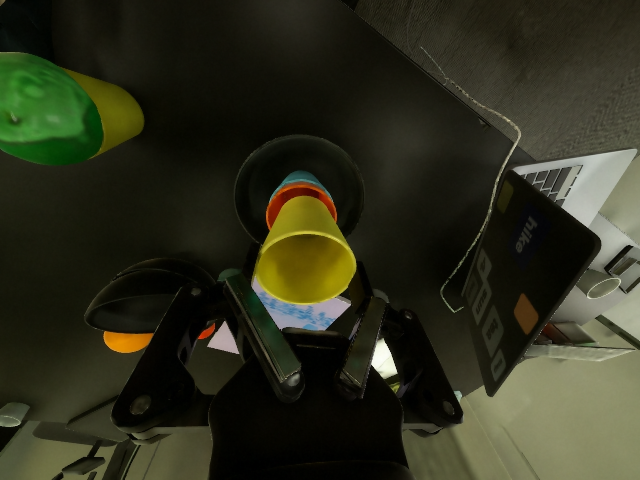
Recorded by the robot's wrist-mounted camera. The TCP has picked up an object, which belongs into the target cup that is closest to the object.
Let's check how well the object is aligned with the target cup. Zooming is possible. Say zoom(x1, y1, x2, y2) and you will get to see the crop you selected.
zoom(240, 150, 370, 280)
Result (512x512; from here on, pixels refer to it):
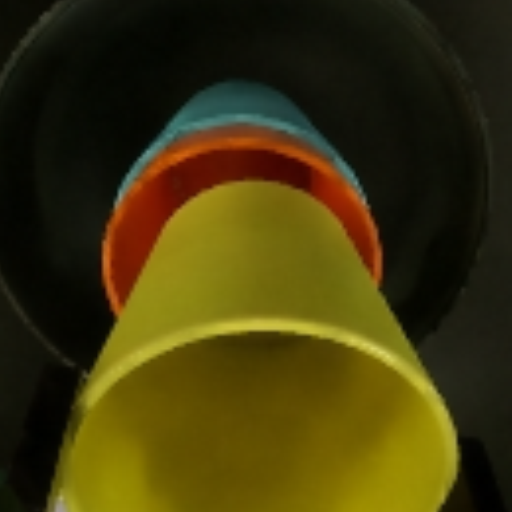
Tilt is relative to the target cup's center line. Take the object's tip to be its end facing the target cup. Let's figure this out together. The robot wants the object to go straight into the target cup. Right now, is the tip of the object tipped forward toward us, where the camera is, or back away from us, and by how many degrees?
Forward toward us, 4 degrees.
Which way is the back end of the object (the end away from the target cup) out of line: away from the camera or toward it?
Away from the camera
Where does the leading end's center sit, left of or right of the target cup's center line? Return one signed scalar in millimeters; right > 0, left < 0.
3.0
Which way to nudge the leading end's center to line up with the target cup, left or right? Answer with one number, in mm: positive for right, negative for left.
-3.0
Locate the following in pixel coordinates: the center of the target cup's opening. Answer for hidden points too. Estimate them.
[243, 274]
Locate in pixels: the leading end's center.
[254, 270]
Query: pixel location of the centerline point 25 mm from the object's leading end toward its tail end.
[256, 320]
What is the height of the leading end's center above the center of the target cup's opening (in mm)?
3.7
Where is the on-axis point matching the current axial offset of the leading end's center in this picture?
[243, 280]
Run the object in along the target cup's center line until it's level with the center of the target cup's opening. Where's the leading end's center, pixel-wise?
[254, 264]
